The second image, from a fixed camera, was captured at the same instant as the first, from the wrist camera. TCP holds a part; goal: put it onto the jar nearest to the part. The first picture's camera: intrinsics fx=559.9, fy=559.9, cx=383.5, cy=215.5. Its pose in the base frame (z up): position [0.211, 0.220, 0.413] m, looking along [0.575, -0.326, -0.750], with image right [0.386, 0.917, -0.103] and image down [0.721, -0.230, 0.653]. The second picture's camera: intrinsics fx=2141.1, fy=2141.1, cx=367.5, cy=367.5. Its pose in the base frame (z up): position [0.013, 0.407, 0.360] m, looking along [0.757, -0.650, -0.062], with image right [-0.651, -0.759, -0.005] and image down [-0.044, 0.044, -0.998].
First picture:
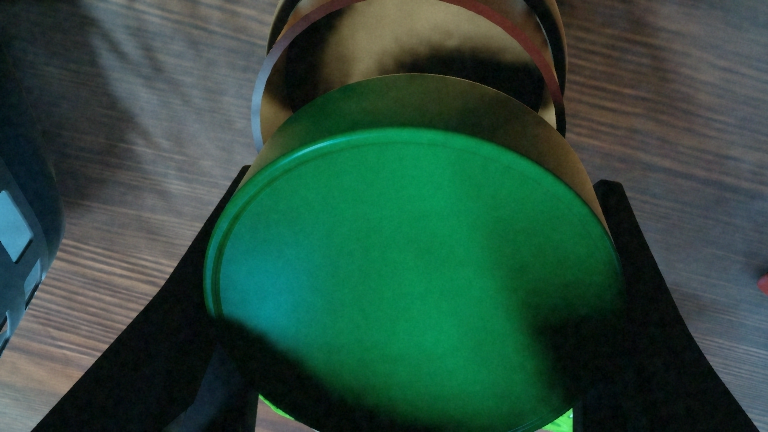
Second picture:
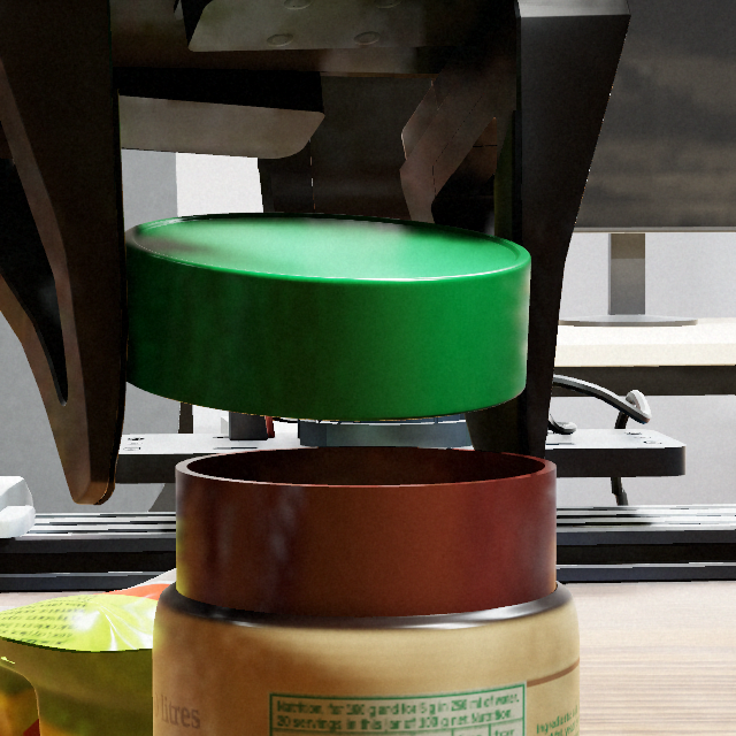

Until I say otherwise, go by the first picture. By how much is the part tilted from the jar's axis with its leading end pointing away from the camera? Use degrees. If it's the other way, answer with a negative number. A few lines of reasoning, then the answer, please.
If it were straight, the part would be seen about 44° from end-on
It's seen about 35° from end-on
Its back end leans 44 - 35 = 9° closer to the camera, so its leading end points farther from the camera
Final answer: +9
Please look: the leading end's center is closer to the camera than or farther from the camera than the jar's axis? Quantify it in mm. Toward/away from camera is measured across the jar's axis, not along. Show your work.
The first picture: leading end at (414, 246), jar at (403, 144)
The second picture: leading end at (320, 371), jar at (366, 464)
Let g be the gap along the axis, d the offset away from the first picture's camera, and s the offset to the right in the first picture
s ≈ 4.2 mm
In the first picture it looks 18.4 mm out along the axis: 0.56 g + 0.83 d - 0.03 s = 18.4
In the second picture it looks 14.8 mm out along the axis: 0.99 g + 0.1 d - 0.03 s = 14.8
Solving: g = 13.8 mm, d = 13.0 mm
Final answer: farther, 13.0 mm
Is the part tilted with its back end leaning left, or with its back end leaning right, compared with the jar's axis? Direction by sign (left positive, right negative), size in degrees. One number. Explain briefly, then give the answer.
Leading end at (414, 246)
20 mm back along its center line: (406, 319)
If it were straight, that would be at (406, 333)
The difference has a component of 1.8 px left
At about 6.33 px/mm, that's 1.8 / 6.33 = 0.3 mm
Its back end leans asin(0.3 / 20) = 1° that way, so its leading end points right
Final answer: +1
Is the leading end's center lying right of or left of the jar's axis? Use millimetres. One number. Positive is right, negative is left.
+4.2
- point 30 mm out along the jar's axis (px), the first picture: (388, 256)
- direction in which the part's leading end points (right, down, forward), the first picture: [0.11, -0.52, 0.85]
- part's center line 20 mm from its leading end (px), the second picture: (326, 248)
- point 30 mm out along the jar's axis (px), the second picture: (365, 270)
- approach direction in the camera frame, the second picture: [0.00, 1.00, 0.06]
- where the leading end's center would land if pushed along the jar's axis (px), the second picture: (320, 456)
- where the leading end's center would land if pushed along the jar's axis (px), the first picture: (418, 200)
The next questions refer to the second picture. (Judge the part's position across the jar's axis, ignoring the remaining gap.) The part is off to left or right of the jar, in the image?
Left
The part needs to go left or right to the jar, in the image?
Right
